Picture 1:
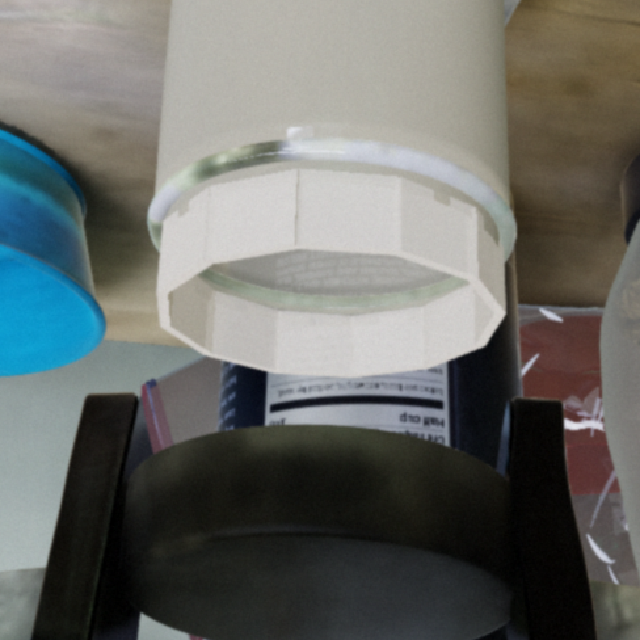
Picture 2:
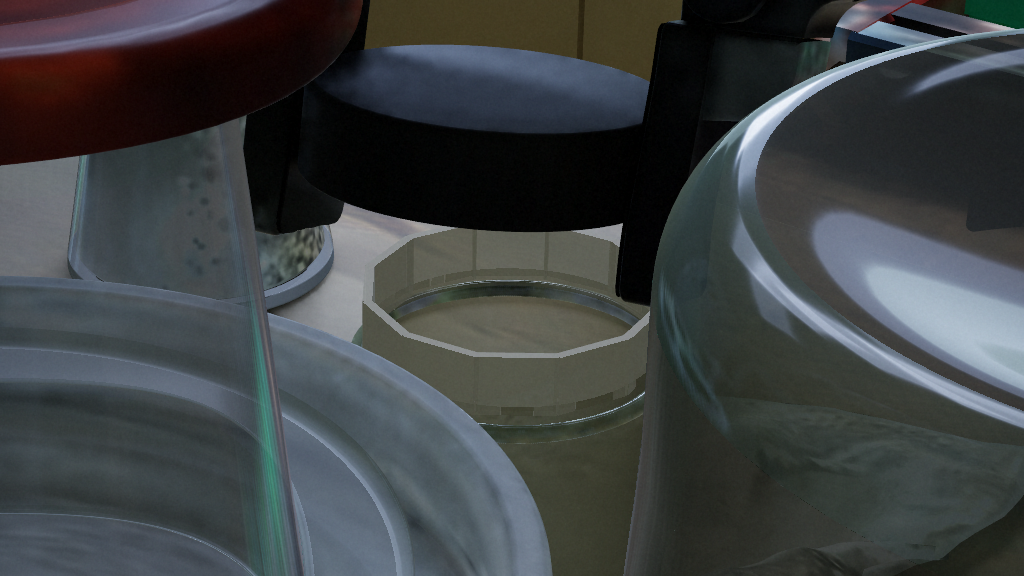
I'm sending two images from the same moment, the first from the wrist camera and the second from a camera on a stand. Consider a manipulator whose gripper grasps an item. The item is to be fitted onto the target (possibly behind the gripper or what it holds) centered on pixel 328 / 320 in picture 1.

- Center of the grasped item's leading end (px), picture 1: x=321, y=505
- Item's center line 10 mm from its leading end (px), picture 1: x=319, y=579
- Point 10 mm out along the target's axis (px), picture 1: x=326, y=393
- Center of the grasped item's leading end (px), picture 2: x=482, y=179
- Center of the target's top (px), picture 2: x=514, y=285
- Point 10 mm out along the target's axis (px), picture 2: x=516, y=223
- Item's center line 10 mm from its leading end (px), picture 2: x=489, y=108
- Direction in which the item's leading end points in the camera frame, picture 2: [-0.09, 0.94, 0.32]
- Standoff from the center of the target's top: 21.5 mm
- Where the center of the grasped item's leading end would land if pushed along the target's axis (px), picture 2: x=479, y=317
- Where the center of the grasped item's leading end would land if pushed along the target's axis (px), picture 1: x=325, y=351
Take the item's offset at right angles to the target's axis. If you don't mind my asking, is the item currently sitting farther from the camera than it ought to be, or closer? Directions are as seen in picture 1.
farther
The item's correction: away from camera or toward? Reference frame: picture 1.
Toward the camera.
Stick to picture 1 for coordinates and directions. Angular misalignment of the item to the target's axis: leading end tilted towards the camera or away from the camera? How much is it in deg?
Away, 9°
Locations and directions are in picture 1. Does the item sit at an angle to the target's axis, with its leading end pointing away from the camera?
Yes
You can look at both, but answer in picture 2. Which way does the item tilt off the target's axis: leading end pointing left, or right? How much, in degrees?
Left, 4°
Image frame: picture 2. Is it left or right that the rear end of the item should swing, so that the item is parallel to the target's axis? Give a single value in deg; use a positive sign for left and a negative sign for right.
4
